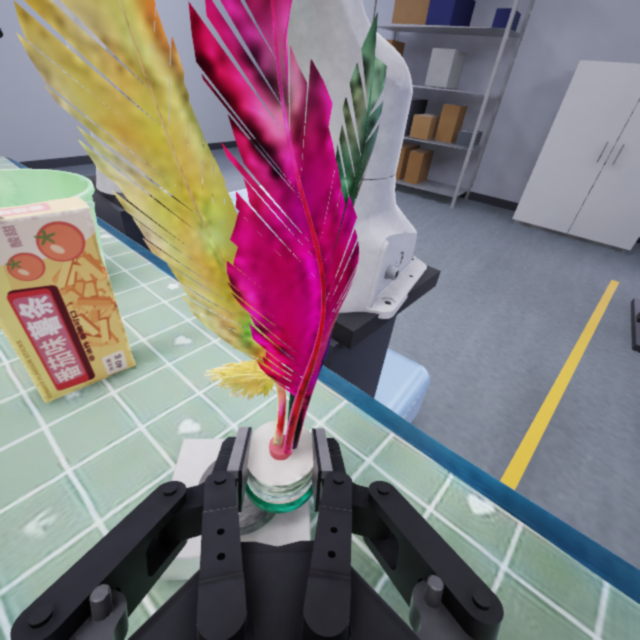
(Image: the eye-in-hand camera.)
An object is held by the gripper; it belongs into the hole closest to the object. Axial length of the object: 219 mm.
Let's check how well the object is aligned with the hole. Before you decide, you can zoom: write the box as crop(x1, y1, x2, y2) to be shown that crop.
crop(110, 240, 470, 600)
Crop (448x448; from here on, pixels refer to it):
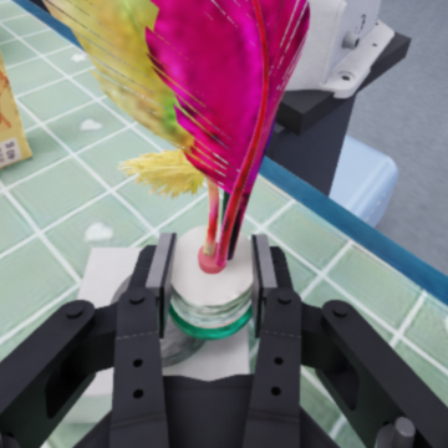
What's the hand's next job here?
Shift the object 0.0226 m left and 0.0042 m farther from the camera. Then push it straight in.
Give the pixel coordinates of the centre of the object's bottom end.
[212, 292]
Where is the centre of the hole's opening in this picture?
[163, 308]
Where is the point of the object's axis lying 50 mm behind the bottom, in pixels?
[212, 224]
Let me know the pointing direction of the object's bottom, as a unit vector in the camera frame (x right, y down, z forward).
[-0.07, 0.80, 0.60]
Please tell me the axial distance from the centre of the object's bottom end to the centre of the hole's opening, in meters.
0.0171 m
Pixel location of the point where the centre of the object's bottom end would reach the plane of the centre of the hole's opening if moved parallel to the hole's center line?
[212, 311]
